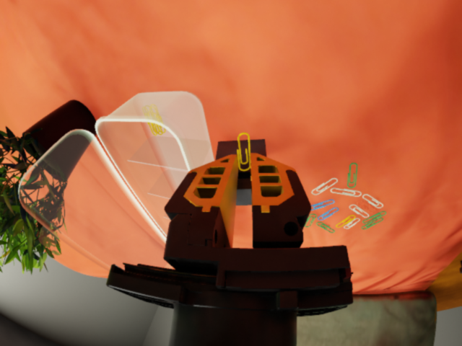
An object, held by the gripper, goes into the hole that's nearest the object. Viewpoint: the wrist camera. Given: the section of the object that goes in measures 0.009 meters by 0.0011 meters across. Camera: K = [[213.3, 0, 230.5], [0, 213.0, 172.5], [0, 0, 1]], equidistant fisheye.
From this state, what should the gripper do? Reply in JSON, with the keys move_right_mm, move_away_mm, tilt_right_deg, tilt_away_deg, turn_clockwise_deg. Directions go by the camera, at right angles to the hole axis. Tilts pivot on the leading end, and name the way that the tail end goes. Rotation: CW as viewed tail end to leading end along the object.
{"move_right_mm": -0.1, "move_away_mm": -0.8, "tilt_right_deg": 0, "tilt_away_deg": 1, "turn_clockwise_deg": 12}

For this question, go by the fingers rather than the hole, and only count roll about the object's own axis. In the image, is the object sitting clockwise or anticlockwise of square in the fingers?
anticlockwise

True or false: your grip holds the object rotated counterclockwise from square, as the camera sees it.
True

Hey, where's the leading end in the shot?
(245, 170)

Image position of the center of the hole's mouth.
(245, 175)

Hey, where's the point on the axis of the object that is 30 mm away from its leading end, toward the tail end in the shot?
(242, 139)

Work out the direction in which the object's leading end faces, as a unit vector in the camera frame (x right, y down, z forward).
[0.11, 0.66, 0.75]

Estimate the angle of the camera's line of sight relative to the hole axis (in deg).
42°

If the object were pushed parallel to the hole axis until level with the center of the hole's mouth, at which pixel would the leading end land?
(245, 174)

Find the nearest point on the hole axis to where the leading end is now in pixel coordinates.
(245, 171)

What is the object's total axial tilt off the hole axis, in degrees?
1°
